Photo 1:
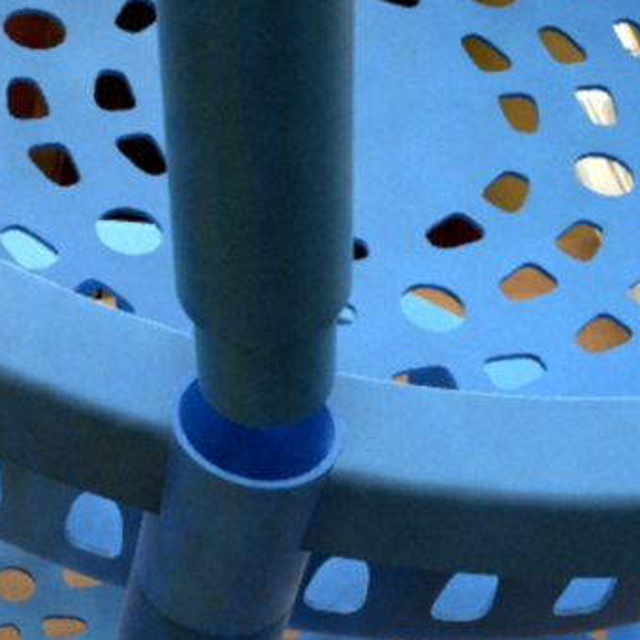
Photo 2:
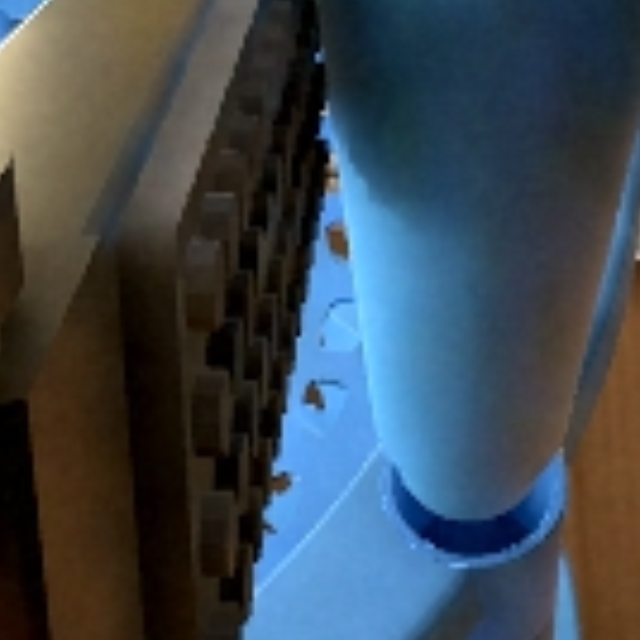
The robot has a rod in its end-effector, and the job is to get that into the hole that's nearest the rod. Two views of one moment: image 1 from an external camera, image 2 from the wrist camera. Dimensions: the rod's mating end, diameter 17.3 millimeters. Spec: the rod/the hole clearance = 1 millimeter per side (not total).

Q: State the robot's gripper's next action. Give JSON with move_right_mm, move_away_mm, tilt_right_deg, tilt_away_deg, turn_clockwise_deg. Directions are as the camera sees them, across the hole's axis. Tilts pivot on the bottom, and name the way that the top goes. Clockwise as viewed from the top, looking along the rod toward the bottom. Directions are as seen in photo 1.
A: {"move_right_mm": 0.3, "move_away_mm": -0.3, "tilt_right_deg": 10, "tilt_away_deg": 8, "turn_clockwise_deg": 0}

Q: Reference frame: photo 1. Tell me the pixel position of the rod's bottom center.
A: (266, 376)

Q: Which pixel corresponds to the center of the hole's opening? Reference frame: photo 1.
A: (257, 421)

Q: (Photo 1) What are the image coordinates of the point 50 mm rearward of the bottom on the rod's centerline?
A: (258, 95)

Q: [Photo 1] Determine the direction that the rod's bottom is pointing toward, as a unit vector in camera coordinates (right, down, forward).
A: [0.00, 0.62, 0.78]

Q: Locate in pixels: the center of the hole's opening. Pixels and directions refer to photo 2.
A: (473, 480)

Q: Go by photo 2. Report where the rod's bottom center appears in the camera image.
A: (469, 449)

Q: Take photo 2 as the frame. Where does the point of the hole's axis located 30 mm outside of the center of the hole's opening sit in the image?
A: (470, 348)

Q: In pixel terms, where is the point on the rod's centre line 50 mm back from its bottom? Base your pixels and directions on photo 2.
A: (475, 300)

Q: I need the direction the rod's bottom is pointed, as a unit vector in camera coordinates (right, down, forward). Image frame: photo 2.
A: [0.04, 0.41, 0.91]

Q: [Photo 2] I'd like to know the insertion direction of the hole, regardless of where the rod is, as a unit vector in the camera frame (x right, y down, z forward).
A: [0.06, 0.60, 0.80]

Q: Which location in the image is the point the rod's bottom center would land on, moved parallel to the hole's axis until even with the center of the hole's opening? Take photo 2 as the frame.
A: (469, 481)

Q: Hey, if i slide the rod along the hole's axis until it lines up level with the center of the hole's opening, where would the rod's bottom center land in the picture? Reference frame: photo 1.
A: (255, 419)

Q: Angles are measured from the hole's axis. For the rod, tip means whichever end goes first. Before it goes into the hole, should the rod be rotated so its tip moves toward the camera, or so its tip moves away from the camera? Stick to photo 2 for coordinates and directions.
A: It should be rotated so its tip moves toward the camera.

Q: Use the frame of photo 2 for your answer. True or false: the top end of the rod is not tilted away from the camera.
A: True
